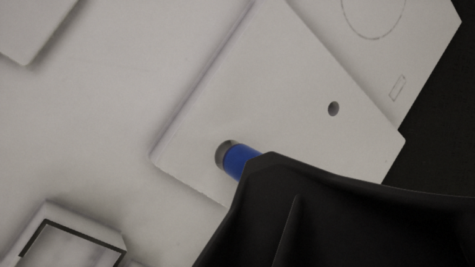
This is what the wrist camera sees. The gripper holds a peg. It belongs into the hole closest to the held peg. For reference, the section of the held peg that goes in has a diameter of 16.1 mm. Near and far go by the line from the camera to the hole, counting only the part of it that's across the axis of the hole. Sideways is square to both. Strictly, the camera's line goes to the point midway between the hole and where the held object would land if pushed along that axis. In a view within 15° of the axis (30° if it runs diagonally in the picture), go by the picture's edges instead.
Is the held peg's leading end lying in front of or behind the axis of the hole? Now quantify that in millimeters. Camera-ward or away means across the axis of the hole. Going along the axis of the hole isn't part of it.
8.2 mm in front

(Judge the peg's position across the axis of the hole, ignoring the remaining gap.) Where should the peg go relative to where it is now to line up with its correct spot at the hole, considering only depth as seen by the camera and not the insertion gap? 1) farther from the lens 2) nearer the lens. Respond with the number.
1

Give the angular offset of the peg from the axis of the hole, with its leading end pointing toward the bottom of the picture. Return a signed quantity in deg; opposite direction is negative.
-1.2
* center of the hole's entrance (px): [229, 155]
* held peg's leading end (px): [237, 160]
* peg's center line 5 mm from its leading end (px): [243, 163]
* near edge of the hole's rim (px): [217, 148]
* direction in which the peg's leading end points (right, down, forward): [-0.47, -0.22, 0.86]
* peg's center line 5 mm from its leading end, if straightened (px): [243, 163]
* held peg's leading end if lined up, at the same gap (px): [250, 167]
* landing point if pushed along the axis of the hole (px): [217, 148]
